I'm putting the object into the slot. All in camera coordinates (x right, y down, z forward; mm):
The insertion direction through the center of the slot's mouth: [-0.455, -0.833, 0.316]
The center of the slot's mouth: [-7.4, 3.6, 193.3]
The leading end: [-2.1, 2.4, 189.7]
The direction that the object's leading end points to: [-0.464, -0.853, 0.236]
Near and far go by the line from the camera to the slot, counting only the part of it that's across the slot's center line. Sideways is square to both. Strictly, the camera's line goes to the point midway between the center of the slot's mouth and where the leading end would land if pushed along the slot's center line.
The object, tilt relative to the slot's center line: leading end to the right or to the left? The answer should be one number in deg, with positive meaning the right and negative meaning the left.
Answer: 0
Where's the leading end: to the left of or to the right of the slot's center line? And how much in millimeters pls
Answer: 5.1 mm right
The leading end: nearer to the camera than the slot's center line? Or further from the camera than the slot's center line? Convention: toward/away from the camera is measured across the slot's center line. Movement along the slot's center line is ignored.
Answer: nearer
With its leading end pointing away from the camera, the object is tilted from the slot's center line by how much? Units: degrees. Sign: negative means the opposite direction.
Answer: -5
